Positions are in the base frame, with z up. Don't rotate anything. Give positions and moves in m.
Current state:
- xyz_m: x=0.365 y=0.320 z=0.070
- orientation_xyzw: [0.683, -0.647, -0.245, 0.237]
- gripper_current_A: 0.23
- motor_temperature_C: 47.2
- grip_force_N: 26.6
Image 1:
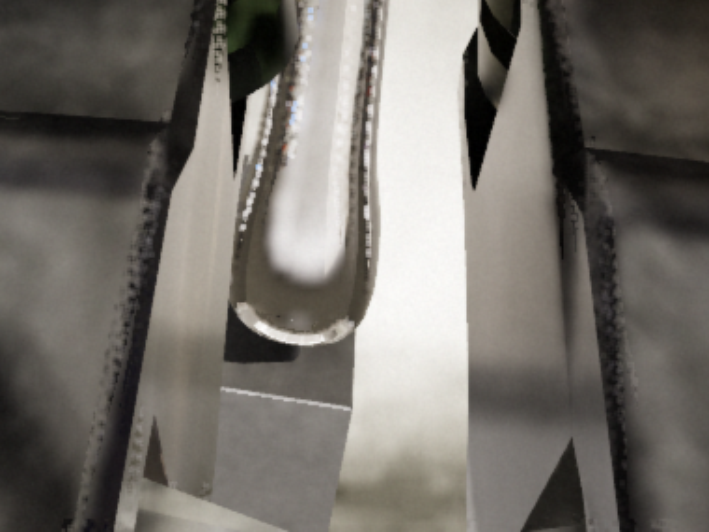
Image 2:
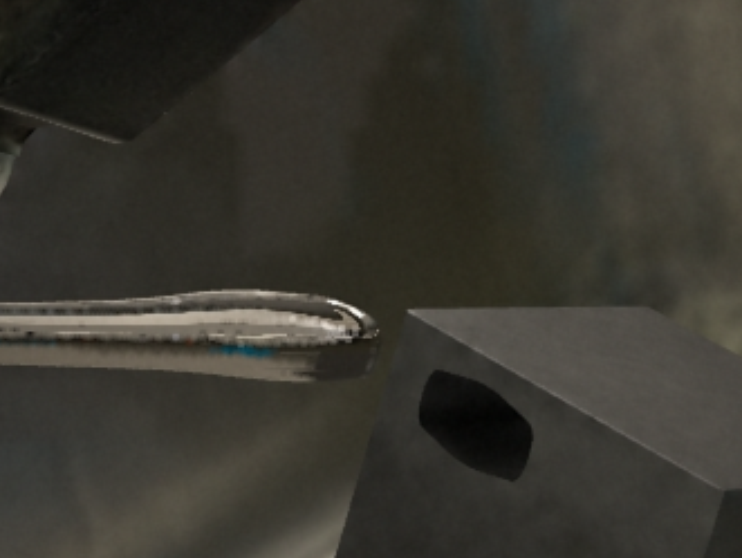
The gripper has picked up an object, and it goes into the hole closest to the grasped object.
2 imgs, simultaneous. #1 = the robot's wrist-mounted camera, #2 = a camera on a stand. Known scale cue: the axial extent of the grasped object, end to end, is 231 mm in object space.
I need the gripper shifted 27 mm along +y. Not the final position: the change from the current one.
x=0.000 y=0.027 z=0.000
